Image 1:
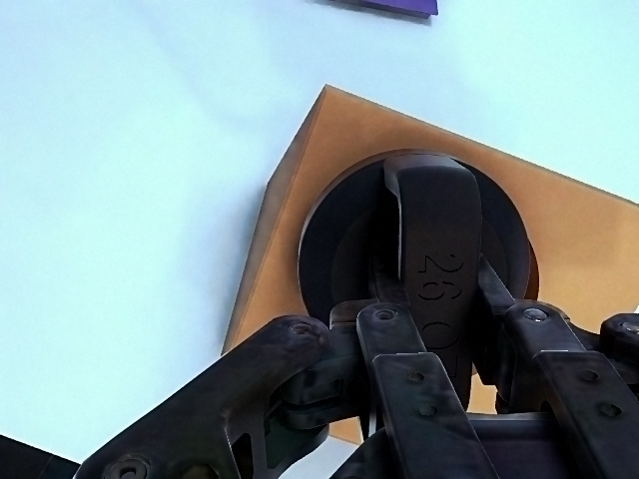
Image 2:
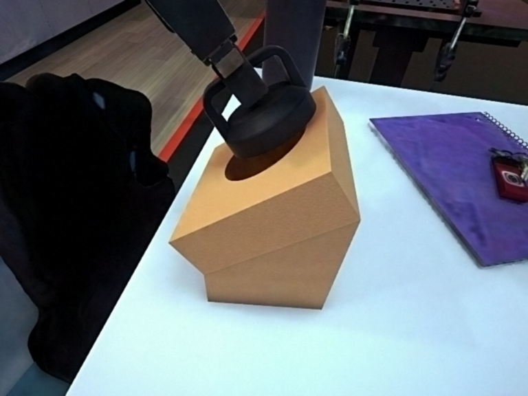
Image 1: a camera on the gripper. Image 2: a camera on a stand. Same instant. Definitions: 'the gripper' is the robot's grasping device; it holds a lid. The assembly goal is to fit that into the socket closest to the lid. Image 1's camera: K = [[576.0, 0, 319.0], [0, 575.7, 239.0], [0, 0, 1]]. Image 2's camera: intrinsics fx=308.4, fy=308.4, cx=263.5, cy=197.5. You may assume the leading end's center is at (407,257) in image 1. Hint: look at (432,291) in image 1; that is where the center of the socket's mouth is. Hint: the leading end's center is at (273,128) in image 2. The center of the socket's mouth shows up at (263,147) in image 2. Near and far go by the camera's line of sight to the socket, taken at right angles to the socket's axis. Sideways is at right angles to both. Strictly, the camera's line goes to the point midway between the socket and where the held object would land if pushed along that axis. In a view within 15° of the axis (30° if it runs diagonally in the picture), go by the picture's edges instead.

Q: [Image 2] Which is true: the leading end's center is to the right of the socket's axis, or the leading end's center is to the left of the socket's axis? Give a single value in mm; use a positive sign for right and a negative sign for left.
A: 14.5
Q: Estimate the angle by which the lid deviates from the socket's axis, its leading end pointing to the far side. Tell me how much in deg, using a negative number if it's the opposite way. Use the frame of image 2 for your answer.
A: 1
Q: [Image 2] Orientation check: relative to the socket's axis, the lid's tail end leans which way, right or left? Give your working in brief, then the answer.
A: Leading end at (273,128)
20 mm back along its center line: (260,107)
If it were straight, that would be at (259,107)
The difference has a component of 1.1 px right
At about 1.32 px/mm, that's 1.1 / 1.32 = 0.8 mm
Its tail end leans asin(0.8 / 20) = 2° that way, so its leading end points left
=> right
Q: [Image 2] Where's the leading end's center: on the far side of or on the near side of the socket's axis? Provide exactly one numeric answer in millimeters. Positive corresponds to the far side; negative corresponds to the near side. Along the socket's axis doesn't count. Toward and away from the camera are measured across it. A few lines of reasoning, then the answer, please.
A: Image 2: leading end at (273,128), socket at (263,147)
Image 1: leading end at (407,257), socket at (432,291)
Let g be the gap along the axis, d the offset away from image 2's camera, and s the offset to the right in image 2
s ≈ 14.5 mm
In image 2 it looks 7.6 mm out along the axis: 0.94 g + 0.35 d - 0.01 s = 7.6
In image 1 it looks -3.2 mm across the axis (right is positive): -0.91 d + 0.42 s = -3.2
Solving: g = 4.4 mm, d = 10.2 mm
=> 10.2
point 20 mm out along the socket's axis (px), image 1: (443,314)
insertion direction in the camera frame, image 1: [0.02, -0.29, 0.96]
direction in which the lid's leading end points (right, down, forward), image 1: [0.00, -0.25, 0.97]
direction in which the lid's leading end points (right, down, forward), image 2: [0.51, 0.70, 0.49]
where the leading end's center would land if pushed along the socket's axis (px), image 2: (276,132)
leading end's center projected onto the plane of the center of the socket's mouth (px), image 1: (405,253)
